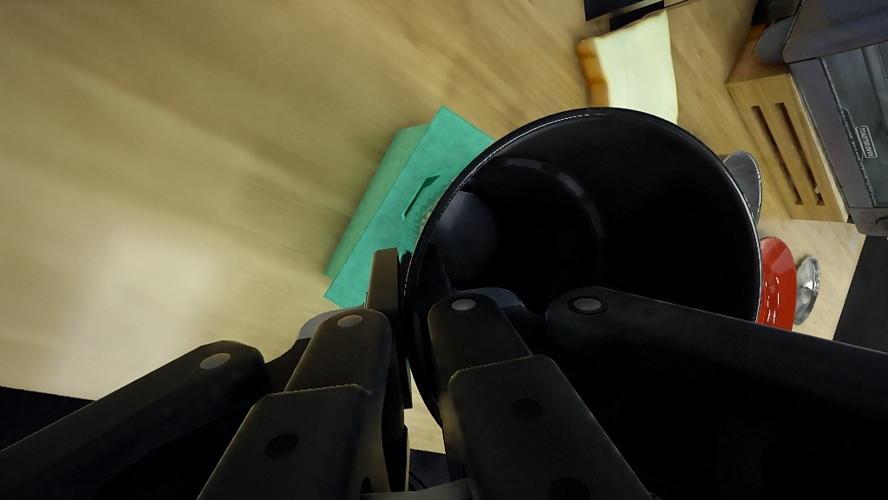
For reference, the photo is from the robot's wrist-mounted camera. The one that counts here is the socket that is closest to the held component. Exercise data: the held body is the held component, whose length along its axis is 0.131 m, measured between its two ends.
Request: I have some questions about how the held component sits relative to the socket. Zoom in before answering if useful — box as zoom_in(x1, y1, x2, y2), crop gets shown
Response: zoom_in(290, 60, 620, 390)
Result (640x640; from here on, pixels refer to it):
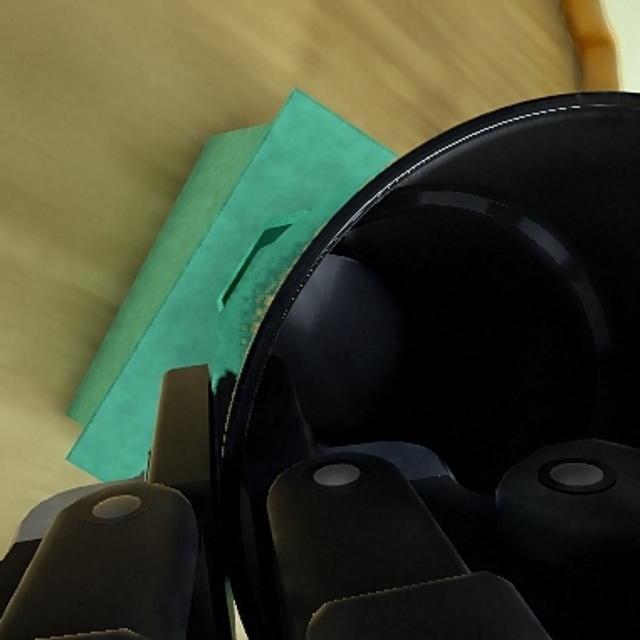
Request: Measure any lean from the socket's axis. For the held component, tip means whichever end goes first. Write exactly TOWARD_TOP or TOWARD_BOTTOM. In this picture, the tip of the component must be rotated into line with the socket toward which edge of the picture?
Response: TOWARD_BOTTOM
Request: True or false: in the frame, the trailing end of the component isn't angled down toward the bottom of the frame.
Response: False
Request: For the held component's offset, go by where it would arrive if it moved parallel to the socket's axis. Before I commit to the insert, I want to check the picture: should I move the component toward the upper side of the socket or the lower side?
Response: Move it toward the upper side in the picture.
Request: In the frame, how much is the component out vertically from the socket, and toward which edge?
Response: 3.9 mm, toward the bottom edge
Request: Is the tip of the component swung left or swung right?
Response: It's swung left.
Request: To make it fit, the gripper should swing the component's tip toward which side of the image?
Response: Right
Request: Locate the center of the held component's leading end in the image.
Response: [320, 337]
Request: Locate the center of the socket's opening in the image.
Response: [338, 321]
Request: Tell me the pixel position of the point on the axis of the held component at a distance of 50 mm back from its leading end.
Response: [375, 366]
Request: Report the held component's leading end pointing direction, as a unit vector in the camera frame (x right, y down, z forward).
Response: [-0.19, -0.15, 0.97]
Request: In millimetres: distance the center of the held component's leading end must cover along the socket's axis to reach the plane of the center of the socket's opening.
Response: Can't tell exactly when looking along the axis: about 0 to 22 mm. A look from the side would help.
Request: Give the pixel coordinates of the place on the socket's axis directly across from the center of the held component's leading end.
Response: [340, 322]
